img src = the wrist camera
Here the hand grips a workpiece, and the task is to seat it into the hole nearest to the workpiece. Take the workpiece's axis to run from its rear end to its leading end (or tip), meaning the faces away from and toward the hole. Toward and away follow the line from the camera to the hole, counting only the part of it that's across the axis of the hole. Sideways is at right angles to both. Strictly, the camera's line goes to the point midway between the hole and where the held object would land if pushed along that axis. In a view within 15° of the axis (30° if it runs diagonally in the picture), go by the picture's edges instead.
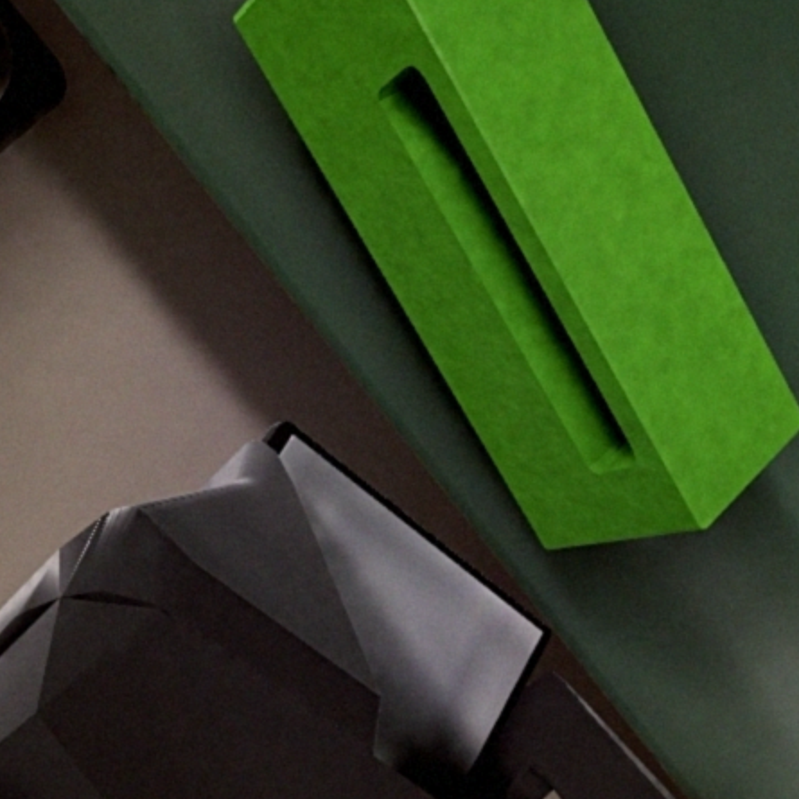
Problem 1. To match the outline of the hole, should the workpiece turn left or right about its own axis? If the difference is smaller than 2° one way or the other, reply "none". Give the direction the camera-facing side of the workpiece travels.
none
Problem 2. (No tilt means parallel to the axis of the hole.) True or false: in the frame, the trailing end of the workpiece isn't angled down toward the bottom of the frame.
False
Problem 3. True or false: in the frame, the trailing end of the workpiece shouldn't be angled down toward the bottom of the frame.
True
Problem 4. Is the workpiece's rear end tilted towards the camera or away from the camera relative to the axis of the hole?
Away
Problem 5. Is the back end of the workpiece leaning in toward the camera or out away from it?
away
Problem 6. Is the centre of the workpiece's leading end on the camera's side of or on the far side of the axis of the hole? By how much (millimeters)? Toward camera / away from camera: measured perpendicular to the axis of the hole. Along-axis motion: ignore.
32.9 mm to the far side
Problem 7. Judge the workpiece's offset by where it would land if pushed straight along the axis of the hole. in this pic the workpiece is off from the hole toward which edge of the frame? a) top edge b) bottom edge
b
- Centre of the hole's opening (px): x=509, y=281
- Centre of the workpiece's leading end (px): x=420, y=530
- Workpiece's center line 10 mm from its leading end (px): x=384, y=590
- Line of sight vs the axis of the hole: 48°
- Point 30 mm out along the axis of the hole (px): x=333, y=404
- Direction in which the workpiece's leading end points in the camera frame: [0.49, -0.80, 0.36]
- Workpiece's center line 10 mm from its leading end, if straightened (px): x=371, y=571
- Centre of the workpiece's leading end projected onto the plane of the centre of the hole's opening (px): x=473, y=485
